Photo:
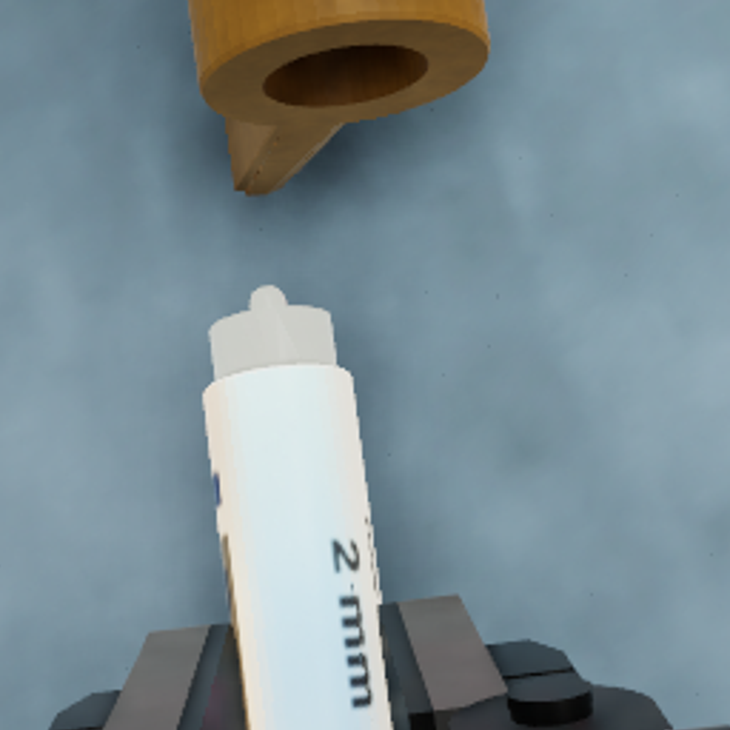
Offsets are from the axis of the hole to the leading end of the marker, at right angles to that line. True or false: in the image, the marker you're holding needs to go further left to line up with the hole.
False
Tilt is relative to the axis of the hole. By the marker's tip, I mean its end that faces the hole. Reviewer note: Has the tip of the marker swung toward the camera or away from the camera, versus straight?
The tip has swung 4° away from the camera.
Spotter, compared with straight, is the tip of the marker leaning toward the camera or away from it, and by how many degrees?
Away from the camera, 4°
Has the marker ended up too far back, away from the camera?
Yes
